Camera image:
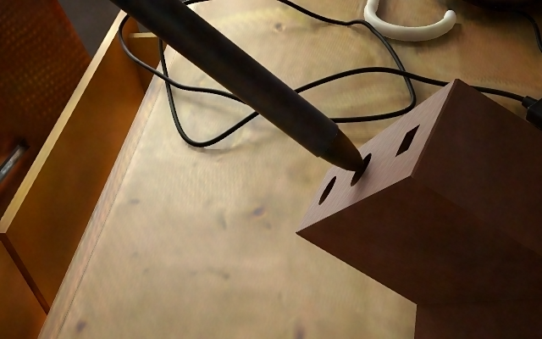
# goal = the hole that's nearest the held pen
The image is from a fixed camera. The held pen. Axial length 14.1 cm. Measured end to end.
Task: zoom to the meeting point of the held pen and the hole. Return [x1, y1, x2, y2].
[220, 60, 390, 230]
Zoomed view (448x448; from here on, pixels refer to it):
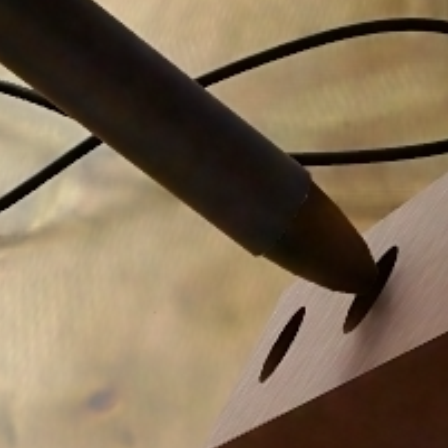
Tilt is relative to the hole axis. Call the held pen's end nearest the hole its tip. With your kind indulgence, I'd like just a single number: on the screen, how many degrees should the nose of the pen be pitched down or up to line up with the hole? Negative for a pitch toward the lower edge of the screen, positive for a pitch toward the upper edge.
+6°
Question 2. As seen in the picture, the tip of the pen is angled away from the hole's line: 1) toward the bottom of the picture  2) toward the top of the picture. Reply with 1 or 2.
1
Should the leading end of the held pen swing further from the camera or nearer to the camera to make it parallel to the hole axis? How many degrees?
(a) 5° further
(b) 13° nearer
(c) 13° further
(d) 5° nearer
b
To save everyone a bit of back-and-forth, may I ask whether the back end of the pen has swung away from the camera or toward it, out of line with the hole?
Toward
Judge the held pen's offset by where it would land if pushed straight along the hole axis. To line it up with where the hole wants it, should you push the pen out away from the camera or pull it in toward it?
Push out
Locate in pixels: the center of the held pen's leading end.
[370, 283]
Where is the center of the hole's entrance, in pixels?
[370, 289]
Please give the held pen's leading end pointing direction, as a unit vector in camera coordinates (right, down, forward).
[0.77, 0.56, 0.31]
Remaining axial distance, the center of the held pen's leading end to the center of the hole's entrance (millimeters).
1 mm
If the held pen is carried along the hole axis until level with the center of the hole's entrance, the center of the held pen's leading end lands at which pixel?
[379, 289]
